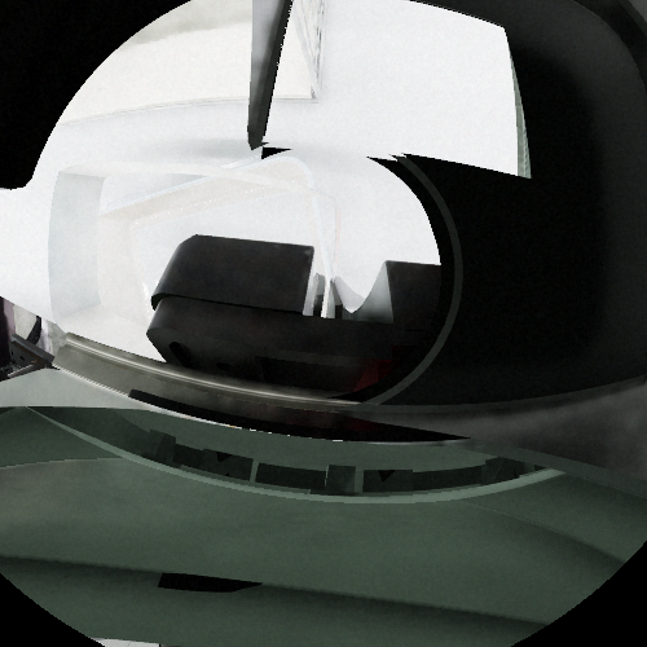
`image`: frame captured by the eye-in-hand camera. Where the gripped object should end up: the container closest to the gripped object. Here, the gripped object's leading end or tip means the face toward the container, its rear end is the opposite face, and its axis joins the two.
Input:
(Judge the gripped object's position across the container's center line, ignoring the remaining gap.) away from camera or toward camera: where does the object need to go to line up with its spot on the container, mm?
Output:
away from camera, 10.8 mm

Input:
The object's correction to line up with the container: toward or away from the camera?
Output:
Away

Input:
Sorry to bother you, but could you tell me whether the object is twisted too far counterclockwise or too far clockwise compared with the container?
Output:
Clockwise

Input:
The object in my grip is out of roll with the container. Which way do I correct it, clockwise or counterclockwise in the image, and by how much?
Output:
Counterclockwise, by 19°.

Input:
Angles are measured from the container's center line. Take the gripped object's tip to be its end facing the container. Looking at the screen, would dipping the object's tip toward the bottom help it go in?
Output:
Yes

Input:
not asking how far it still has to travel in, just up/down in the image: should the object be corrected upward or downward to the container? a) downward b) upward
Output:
a
